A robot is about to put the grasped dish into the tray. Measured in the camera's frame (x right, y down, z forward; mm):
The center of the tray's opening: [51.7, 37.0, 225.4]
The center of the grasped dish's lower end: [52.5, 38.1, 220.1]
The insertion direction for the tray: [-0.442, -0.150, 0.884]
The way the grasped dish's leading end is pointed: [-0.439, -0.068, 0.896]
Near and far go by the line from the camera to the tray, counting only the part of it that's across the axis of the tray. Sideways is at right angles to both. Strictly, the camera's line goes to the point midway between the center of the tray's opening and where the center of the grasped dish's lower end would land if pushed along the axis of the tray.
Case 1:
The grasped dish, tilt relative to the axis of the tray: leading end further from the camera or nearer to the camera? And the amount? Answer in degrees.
further, 2 degrees
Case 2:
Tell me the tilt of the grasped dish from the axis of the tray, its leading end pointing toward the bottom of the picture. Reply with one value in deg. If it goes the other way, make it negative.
4
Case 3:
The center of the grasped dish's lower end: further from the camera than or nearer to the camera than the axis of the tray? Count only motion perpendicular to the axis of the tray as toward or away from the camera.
nearer
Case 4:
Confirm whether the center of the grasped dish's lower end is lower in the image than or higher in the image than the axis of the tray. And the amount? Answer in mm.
lower, 1 mm
